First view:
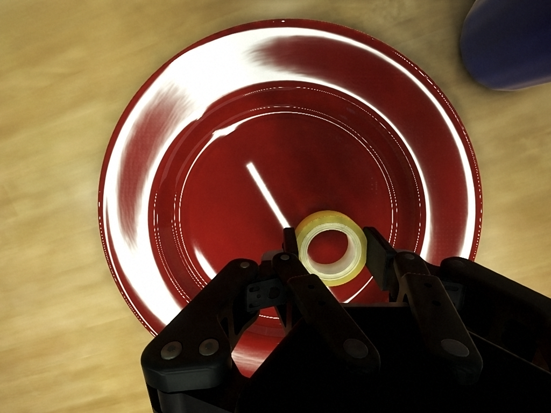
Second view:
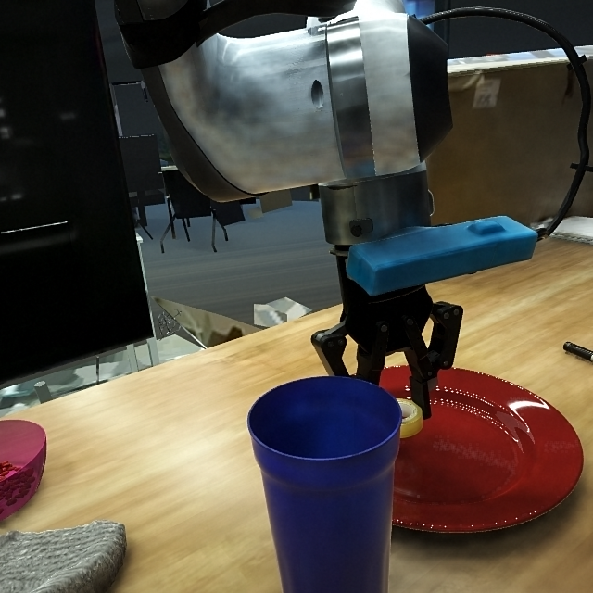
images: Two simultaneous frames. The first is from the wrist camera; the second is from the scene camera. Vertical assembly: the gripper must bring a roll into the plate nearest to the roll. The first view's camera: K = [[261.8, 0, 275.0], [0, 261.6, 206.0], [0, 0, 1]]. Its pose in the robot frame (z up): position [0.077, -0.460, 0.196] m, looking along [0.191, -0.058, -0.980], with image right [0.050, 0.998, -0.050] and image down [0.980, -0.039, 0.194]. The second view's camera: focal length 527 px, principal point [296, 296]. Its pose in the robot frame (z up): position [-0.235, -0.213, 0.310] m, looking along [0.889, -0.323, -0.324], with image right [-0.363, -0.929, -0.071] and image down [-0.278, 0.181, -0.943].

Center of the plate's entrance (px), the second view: [427, 432]
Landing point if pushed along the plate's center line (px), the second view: [398, 436]
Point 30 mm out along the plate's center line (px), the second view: [428, 405]
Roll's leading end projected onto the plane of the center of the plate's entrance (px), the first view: [323, 237]
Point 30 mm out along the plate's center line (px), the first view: [282, 243]
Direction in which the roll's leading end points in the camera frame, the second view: [0.13, 0.94, 0.32]

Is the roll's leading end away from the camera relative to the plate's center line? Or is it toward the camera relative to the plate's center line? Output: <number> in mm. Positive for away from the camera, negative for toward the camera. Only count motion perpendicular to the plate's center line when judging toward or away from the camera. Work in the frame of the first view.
11.1

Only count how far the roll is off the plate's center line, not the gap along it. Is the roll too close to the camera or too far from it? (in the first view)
Too far
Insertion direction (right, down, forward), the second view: [0.07, 0.94, 0.32]
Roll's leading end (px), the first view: [326, 243]
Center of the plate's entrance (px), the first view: [283, 229]
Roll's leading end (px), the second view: [398, 424]
